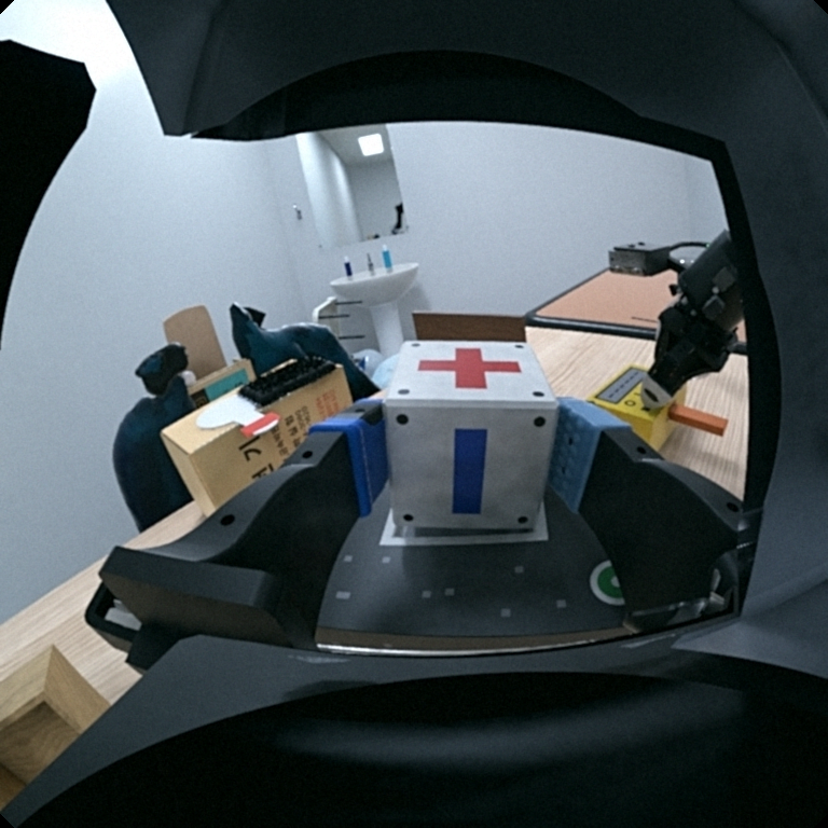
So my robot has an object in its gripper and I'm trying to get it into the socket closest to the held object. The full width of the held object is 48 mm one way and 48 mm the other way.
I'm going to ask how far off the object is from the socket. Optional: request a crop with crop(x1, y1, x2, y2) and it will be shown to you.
crop(340, 320, 610, 590)
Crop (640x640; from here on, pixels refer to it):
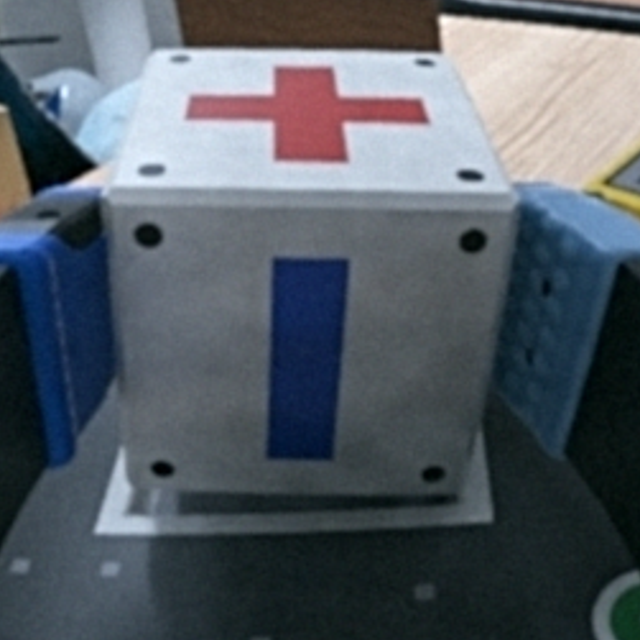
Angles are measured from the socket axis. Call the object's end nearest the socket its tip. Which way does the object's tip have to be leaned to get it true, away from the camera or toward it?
Toward
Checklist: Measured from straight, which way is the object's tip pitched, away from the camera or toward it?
The tip is pitched 2° away from the camera.
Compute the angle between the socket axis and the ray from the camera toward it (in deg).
51°
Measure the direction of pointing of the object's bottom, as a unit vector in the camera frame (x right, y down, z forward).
[0.03, 0.86, 0.50]
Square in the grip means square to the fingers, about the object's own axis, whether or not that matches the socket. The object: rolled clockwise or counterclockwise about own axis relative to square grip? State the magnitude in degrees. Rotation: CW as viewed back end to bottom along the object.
clockwise, 3°
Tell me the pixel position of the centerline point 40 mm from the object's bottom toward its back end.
(305, 162)
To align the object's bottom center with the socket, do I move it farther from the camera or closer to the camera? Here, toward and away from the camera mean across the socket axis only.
farther
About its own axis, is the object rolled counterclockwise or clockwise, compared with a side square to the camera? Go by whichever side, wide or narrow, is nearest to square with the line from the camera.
counterclockwise
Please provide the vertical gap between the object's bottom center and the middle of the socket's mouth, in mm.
6 mm
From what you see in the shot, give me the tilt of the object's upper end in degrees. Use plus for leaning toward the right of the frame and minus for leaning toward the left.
9°
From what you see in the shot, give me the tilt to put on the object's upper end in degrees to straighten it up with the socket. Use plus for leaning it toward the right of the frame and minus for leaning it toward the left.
-9°
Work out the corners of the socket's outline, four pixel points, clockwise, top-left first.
(179, 325), (441, 306), (462, 502), (125, 514)
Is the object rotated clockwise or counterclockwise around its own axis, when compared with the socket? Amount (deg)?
counterclockwise, 4°
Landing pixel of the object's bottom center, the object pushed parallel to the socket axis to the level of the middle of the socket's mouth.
(299, 418)
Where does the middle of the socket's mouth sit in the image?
(301, 402)
